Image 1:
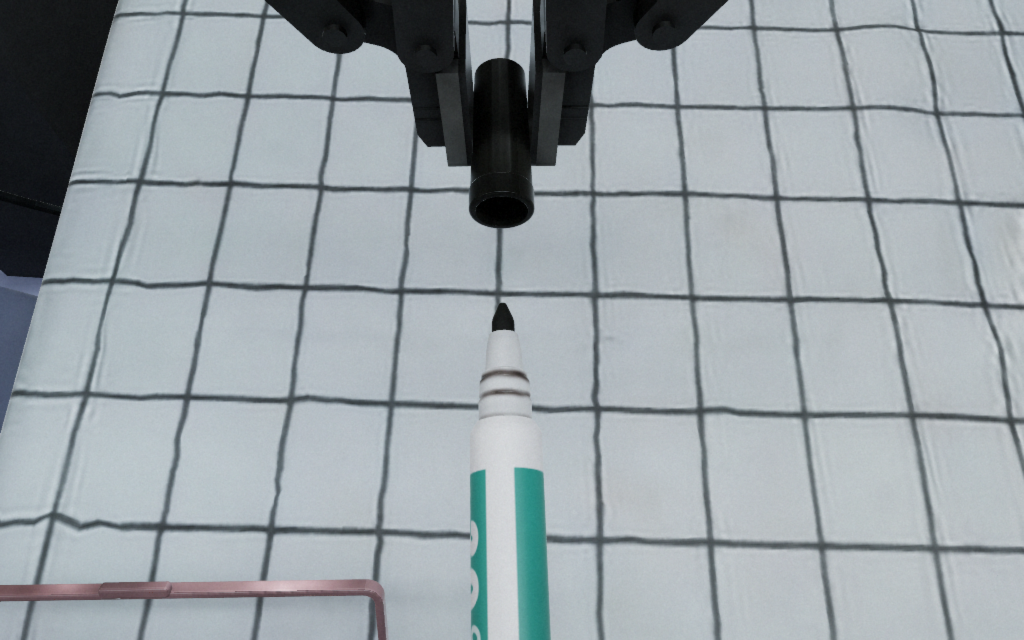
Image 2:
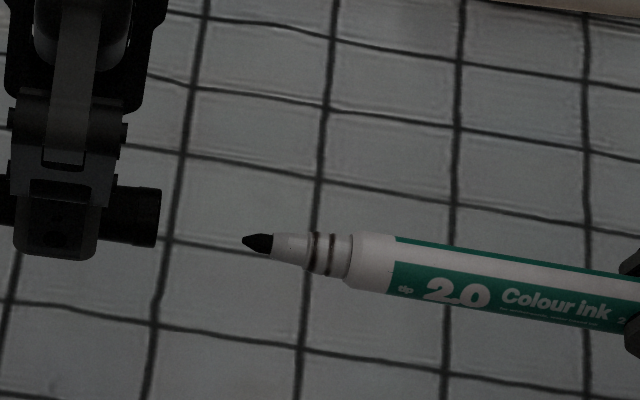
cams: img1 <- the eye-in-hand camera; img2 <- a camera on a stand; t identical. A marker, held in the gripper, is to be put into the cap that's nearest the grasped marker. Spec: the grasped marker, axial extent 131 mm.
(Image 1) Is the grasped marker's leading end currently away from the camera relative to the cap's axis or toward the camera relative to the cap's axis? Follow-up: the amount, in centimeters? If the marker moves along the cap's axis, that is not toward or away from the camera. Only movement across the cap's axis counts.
Away, 0.40 cm
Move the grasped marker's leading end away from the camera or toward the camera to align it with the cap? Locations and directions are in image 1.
Toward
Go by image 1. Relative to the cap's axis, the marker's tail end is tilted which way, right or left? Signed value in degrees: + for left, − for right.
-0.6
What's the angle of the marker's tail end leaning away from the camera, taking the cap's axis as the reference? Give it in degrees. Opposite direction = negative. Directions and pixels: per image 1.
4.4
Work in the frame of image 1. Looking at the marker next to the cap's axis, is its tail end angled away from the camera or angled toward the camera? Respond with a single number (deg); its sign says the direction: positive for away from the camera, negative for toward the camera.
4.4
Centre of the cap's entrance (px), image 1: (501, 211)
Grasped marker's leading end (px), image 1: (502, 303)
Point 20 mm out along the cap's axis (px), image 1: (502, 283)
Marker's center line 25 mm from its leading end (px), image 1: (505, 405)
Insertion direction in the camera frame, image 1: [-0.02, -0.90, 0.45]
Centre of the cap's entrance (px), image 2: (158, 218)
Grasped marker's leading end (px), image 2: (242, 239)
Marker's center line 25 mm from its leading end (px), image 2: (332, 255)
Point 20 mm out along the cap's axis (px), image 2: (232, 228)
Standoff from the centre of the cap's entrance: 2.31 cm
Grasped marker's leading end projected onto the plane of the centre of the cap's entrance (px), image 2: (156, 229)
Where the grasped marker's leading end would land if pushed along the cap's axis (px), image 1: (501, 220)
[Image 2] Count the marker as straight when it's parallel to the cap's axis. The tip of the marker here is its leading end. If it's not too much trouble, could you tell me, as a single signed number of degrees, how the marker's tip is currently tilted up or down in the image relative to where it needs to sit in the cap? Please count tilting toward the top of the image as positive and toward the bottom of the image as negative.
+2.6°
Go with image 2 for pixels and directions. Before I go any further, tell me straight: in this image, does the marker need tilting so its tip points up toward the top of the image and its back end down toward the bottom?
No
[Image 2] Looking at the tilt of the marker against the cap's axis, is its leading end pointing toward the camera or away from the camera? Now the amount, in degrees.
Toward, 3.6°
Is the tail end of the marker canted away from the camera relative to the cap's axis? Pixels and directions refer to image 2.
Yes
